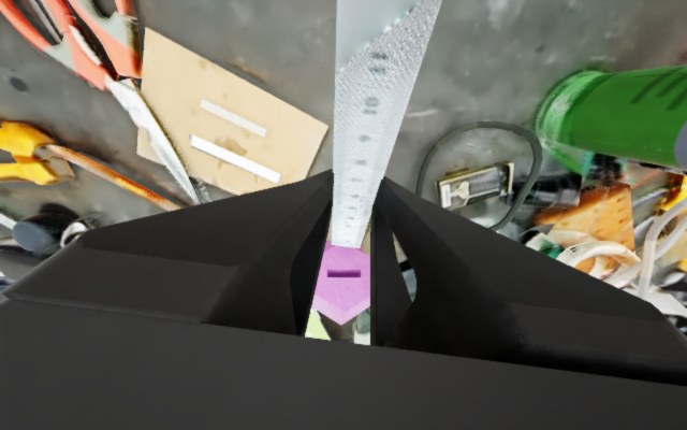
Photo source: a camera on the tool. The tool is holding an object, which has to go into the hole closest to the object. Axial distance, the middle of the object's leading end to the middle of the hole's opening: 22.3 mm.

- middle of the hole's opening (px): (344, 273)
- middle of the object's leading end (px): (345, 246)
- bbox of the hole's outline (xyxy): [326, 269, 361, 277]
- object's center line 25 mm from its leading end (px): (348, 230)
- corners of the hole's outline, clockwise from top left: (327, 269), (360, 269), (361, 277), (326, 277)
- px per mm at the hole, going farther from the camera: 1.3
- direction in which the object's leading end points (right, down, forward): [-0.06, 0.49, 0.87]
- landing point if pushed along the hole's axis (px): (342, 261)
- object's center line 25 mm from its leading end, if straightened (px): (349, 224)

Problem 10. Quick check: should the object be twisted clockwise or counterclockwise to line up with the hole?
counterclockwise

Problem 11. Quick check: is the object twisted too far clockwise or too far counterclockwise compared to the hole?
clockwise

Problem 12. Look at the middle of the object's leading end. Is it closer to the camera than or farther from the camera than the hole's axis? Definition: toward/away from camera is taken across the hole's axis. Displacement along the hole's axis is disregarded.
farther

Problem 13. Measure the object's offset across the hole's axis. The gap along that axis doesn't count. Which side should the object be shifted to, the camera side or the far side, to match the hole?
The camera side, 9 mm.

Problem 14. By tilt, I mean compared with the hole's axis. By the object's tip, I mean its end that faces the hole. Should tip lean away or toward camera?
toward

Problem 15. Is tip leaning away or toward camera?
away
